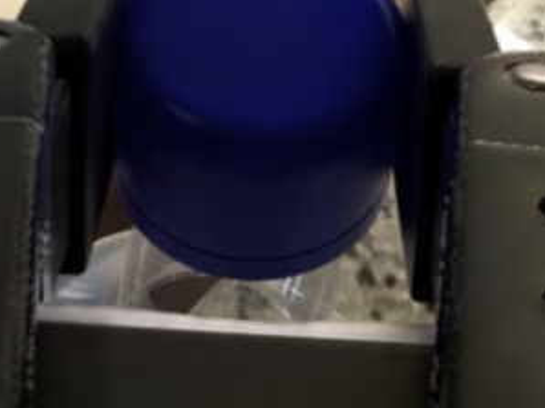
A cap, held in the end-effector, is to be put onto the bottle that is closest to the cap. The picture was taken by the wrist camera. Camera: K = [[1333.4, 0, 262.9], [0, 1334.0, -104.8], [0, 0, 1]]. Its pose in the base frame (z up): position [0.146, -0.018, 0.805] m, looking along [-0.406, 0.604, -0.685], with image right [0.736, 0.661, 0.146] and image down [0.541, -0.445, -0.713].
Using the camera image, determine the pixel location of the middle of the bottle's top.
(233, 263)
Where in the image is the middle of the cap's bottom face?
(252, 158)
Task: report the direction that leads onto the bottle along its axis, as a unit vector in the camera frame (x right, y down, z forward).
[-0.15, 0.71, 0.69]
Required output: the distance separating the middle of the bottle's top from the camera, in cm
16.0 cm
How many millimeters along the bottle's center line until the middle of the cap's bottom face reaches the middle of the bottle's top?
17 mm
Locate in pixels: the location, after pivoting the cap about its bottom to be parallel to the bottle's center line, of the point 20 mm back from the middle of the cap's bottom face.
(280, 40)
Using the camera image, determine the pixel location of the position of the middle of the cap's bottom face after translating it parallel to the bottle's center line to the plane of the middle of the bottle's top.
(231, 243)
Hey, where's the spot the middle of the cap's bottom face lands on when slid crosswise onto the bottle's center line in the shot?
(255, 178)
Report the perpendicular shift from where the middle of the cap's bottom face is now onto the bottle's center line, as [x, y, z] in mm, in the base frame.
[1.9, -1.7, 0.0]
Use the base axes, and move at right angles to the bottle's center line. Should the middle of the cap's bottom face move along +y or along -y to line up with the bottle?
-y
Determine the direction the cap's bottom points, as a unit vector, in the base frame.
[0.08, 0.07, -0.99]
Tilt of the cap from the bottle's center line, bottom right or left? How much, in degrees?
Right, 6 degrees
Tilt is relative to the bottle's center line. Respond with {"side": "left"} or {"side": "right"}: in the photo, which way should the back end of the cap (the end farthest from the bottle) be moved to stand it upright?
{"side": "right"}
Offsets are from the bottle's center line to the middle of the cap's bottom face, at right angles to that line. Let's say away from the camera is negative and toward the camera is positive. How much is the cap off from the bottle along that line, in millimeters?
-2 mm
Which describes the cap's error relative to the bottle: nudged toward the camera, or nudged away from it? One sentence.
It's nudged away from the camera.
